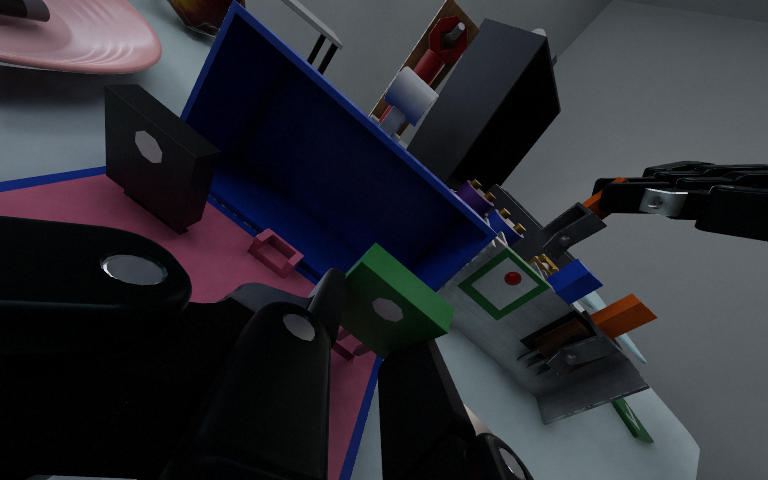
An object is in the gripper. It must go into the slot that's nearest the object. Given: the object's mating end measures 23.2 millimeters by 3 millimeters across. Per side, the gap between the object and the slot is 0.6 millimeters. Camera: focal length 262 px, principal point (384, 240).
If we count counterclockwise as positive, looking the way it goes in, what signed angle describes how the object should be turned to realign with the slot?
2°

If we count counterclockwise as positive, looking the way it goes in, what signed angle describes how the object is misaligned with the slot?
-2°

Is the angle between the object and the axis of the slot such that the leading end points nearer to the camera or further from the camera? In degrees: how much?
Further, 15°
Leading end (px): (335, 338)
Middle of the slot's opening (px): (330, 342)
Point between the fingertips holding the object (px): (365, 322)
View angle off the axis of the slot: 40°
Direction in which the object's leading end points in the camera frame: [-0.51, 0.52, 0.69]
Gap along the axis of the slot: 3.2 mm
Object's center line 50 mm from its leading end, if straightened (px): (415, 265)
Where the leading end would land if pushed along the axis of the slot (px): (331, 342)
